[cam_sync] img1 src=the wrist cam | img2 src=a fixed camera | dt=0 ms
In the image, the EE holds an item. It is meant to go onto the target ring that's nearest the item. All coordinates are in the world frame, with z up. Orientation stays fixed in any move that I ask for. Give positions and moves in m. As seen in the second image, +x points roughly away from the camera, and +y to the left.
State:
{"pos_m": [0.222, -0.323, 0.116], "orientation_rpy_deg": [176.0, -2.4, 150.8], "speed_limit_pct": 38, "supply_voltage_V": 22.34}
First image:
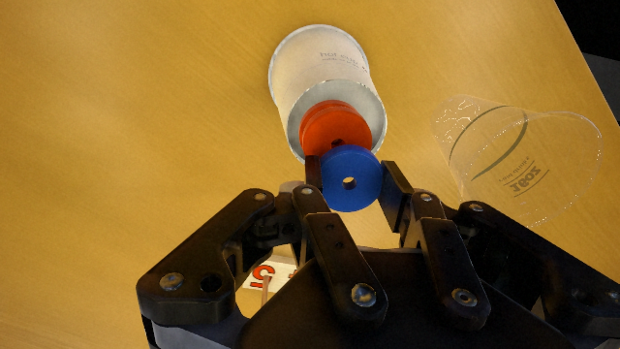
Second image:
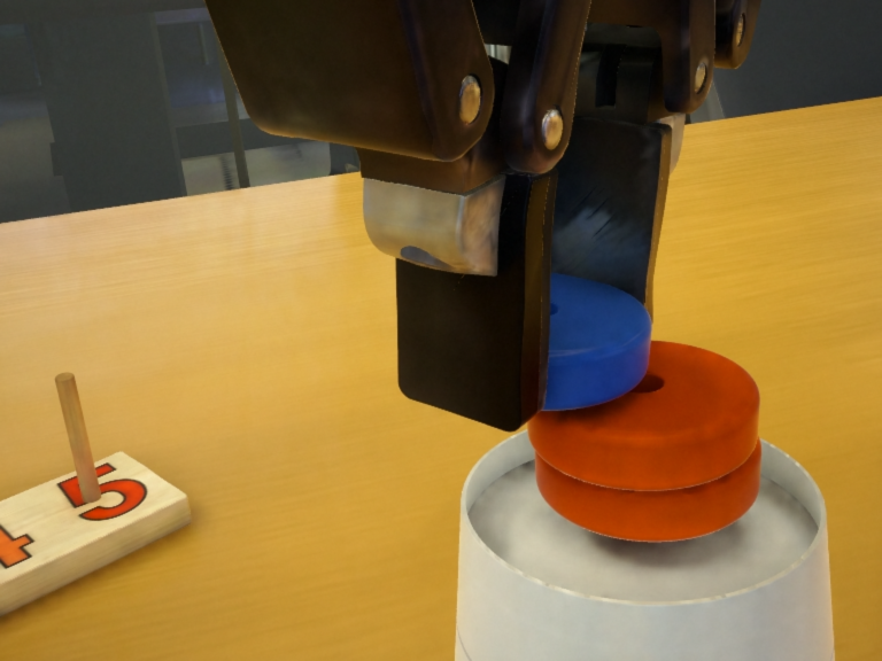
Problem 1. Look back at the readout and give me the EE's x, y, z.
[0.222, -0.323, 0.116]
